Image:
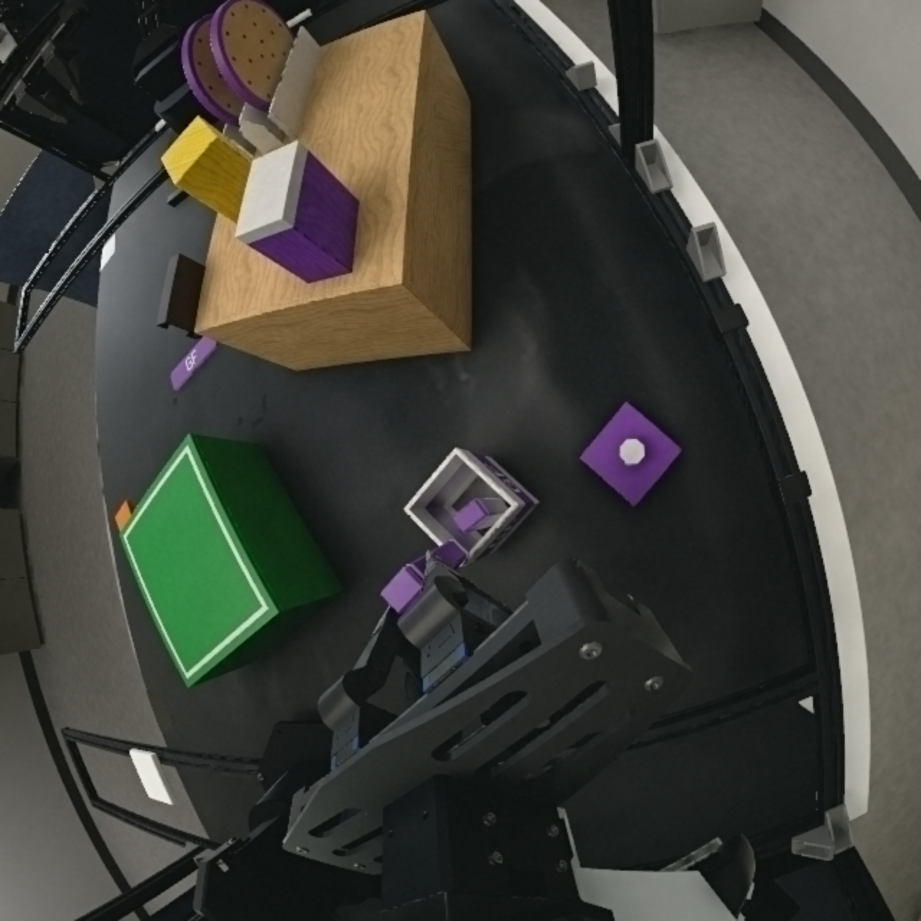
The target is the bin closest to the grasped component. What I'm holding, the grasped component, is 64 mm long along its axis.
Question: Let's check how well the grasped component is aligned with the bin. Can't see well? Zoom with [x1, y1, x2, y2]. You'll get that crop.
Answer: [300, 380, 590, 670]
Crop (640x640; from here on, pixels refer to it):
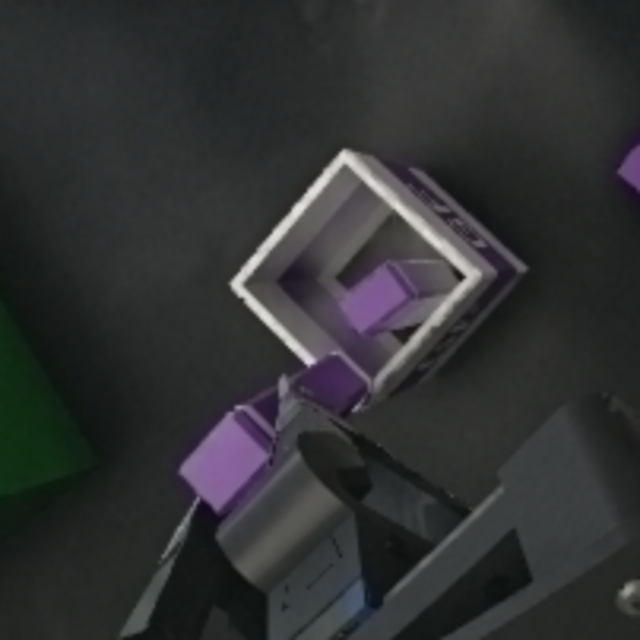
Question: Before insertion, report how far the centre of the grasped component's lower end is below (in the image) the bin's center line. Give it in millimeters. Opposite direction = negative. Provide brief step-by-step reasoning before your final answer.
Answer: Leading end at x=335, y=390, bin at x=349, y=281
Gap along the axis ≈ 14.3 mm
Pushed straight in, it lands at x=353, y=383
Its miss has a component of 100.7 px toward the bottom of the picture
Scale that way ≈ 3.82 px/mm
Offset = 100.7 / 3.82 = 26.4 mm
=> 26.4
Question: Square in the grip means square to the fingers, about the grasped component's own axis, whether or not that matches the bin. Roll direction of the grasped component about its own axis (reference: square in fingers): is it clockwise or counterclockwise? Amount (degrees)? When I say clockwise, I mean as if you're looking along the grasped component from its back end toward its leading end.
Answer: Clockwise, 1°
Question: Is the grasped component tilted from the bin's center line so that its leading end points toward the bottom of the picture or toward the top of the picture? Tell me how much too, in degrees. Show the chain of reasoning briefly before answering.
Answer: Leading end at x=335, y=390
50 mm back along its center line: x=254, y=446
If it were straight, that would be at x=253, y=422
The difference has a component of 23.6 px toward the bottom of the picture
At about 4.88 px/mm, that's 23.6 / 4.88 = 4.8 mm
Its back end leans asin(4.8 / 50) = 6° that way, so its leading end points toward the top of the picture
=> Up, 6°
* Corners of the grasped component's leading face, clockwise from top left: x=342, y=345, x=379, y=381, x=329, y=435, x=292, y=399
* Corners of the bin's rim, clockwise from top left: x=344, y=162, x=467, y=276, x=354, y=399, x=240, y=284
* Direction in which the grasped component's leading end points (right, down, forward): [0.31, -0.03, 0.95]
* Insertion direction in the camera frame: [0.31, 0.07, 0.95]
